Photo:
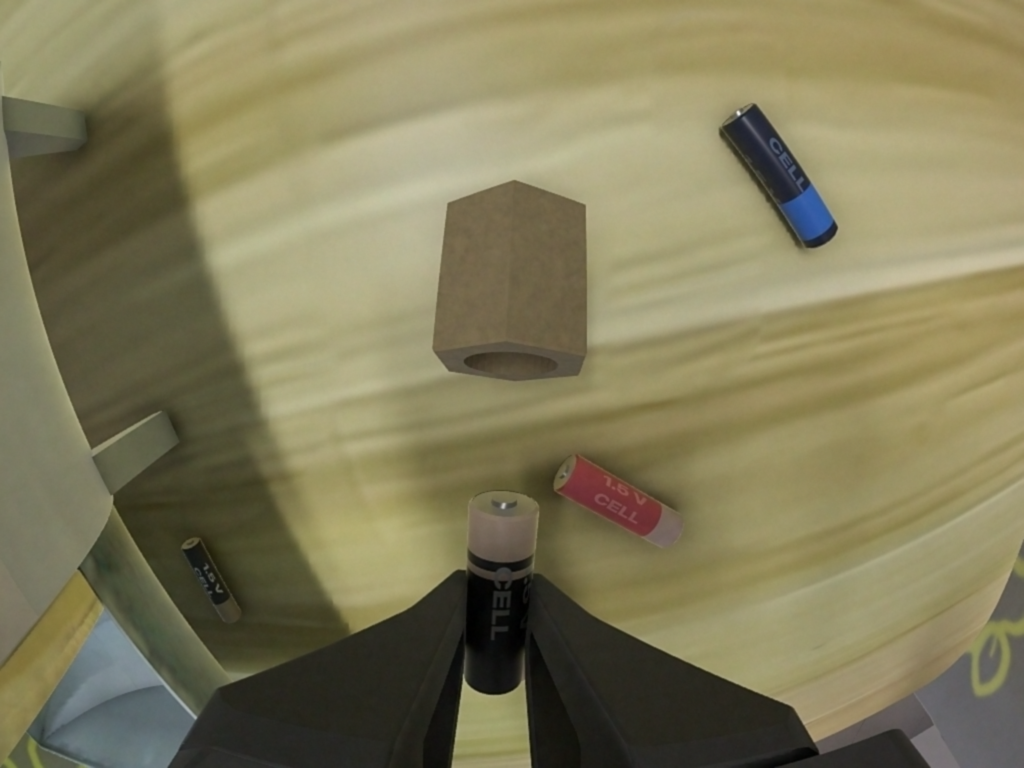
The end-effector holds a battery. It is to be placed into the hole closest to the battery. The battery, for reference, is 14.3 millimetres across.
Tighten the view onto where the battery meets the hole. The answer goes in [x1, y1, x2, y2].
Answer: [250, 168, 850, 768]
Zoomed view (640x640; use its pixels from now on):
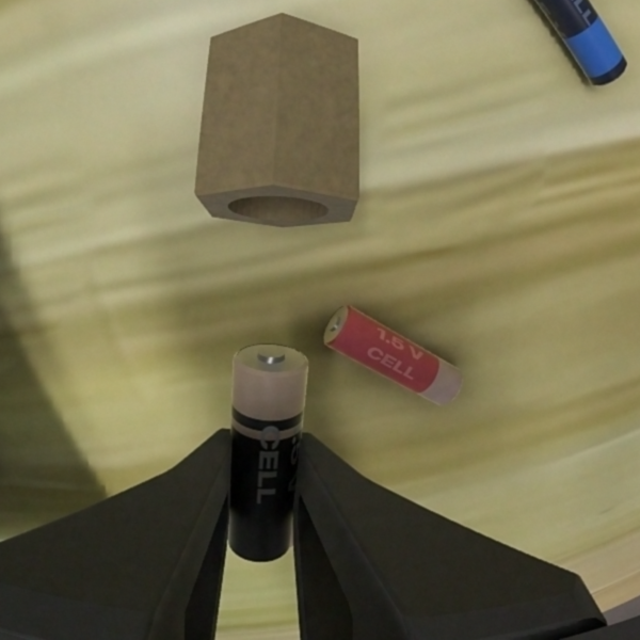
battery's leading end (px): [271, 352]
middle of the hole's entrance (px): [278, 209]
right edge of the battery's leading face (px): [308, 354]
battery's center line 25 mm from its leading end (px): [264, 459]
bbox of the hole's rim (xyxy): [227, 195, 329, 220]
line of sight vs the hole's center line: 76°
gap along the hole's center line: 27.6 mm
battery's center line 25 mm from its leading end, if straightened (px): [265, 479]
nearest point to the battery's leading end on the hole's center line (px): [271, 352]

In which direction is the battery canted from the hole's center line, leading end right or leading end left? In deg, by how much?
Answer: right, 1°

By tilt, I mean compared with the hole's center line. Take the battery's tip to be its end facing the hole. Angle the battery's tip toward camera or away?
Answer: away

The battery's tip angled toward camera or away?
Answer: toward
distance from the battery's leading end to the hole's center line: 0.2 mm
